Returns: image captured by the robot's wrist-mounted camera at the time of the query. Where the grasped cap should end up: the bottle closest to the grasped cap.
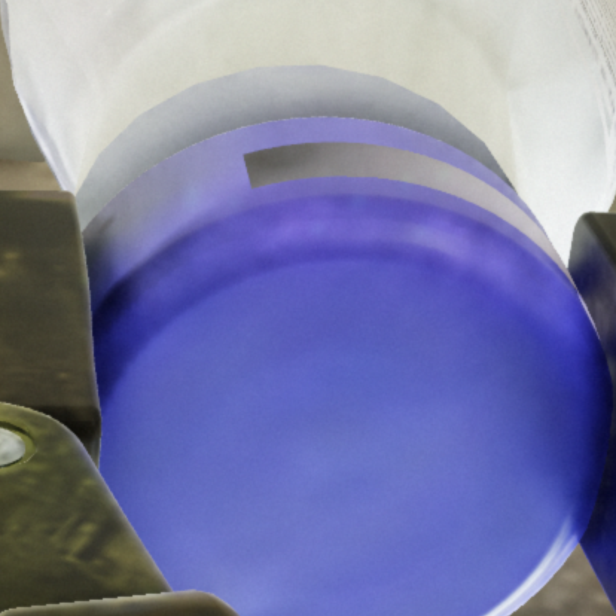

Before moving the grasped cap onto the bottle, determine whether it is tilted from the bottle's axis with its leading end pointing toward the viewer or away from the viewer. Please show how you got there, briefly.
If it were straight, the grasped cap would be seen about 31° from end-on
It's seen about 30° from end-on
Its back end leans 31 - 30 = 1° toward the viewer, so its leading end points away from the viewer
Answer: away
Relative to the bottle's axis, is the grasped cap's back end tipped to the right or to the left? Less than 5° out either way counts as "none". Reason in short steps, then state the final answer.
Leading end at (300, 348)
10 mm back along its center line: (318, 414)
If it were straight, that would be at (297, 417)
The difference has a component of 21.6 px to the right
At about 14.02 px/mm, that's 21.6 / 14.02 = 1.5 mm
Its back end leans asin(1.5 / 10) = 9° that way, so its leading end points to the left
Answer: right
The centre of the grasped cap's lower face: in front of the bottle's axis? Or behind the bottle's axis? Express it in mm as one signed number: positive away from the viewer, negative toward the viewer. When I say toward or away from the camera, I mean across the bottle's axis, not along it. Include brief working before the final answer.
Leading end at (300, 348), bottle at (294, 275)
Gap along the axis ≈ 5.9 mm
Pushed straight on, it lands at (302, 310)
Its miss has a component of 33.7 px away from the viewer
Scale that way ≈ 11.12 px/mm
Offset = 33.7 / 11.12 = 3.0 mm
Answer: 3.0
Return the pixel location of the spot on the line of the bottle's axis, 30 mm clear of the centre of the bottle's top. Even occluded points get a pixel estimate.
(281, 491)
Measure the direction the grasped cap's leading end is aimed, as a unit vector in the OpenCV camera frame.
[0.04, -0.45, 0.89]
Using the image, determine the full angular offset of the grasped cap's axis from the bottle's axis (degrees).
9
